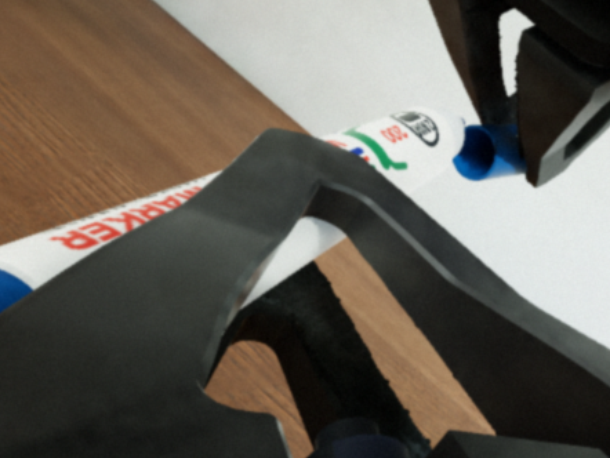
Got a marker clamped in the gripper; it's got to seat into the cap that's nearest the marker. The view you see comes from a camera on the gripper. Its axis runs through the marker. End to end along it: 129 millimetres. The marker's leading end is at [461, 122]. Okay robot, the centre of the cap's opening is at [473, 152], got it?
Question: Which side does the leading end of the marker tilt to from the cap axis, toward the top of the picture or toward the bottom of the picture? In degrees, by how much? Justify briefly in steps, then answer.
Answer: Leading end at [461, 122]
30 mm back along its center line: [416, 144]
If it were straight, that would be at [380, 122]
The difference has a component of 23.1 px toward the bottom of the picture
At about 4.73 px/mm, that's 23.1 / 4.73 = 4.9 mm
Its back end leans asin(4.9 / 30) = 9° that way, so its leading end points toward the top of the picture
Answer: Up, 9°
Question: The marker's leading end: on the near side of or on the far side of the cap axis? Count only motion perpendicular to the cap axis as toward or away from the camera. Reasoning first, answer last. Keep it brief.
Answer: Leading end at [461, 122], cap at [473, 152]
Gap along the axis ≈ 12.9 mm
Pushed straight in, it lands at [489, 122]
Its miss has a component of 16.3 px to the near side
Scale that way ≈ 3.11 px/mm
Offset = 16.3 / 3.11 = 5.2 mm
Answer: Near side
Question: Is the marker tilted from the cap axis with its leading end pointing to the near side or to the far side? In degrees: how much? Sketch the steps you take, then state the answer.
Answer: Leading end at [461, 122]
30 mm back along its center line: [416, 144]
If it were straight, that would be at [380, 122]
The difference has a component of 30.3 px to the near side
At about 3.59 px/mm, that's 30.3 / 3.59 = 8.4 mm
Its back end leans asin(8.4 / 30) = 16° that way, so its leading end points to the far side
Answer: Far side, 16°
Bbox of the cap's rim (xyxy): [453, 128, 494, 177]
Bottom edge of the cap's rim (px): [474, 177]
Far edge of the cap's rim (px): [453, 153]
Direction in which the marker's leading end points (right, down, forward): [0.34, -0.23, 0.91]
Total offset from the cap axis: 9.6 mm
